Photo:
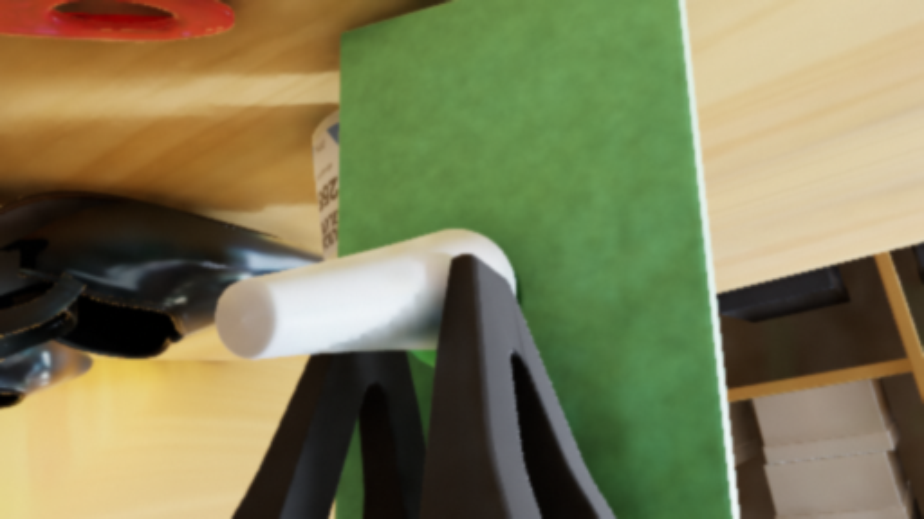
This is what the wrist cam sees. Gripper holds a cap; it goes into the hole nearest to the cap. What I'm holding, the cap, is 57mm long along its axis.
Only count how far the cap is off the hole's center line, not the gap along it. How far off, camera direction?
8 mm too close to the camera.
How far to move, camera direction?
8 mm away from the camera.
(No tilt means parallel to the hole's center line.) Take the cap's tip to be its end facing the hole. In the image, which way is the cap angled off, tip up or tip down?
Tip up
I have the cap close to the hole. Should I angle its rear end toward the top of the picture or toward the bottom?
Top
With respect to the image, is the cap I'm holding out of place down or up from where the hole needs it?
up
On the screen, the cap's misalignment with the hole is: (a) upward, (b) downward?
(a) upward
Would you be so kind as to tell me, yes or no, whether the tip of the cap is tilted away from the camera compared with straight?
Yes
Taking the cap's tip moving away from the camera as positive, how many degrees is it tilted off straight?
4°
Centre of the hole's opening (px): (455, 303)
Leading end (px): (456, 289)
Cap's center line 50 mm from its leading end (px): (282, 314)
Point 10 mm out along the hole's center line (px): (434, 297)
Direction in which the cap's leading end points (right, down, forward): [0.39, -0.02, 0.92]
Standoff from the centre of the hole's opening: 17 mm
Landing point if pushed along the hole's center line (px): (491, 301)
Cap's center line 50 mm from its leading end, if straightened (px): (278, 229)
